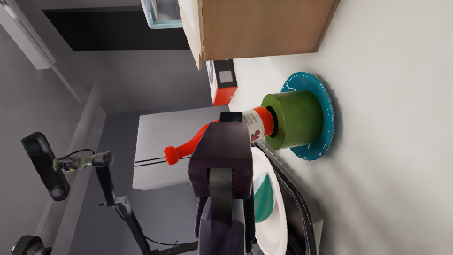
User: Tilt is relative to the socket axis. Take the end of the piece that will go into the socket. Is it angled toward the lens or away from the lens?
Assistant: Away from the lens

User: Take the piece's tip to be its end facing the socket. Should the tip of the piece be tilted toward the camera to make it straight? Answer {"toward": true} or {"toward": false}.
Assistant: {"toward": true}

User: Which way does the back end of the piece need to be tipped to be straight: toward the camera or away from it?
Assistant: The back end needs to be tipped away from the camera.

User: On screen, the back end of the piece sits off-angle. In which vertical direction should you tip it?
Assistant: Up

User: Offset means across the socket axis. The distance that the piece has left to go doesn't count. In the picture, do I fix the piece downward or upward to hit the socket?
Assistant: Fix it downward in the picture.
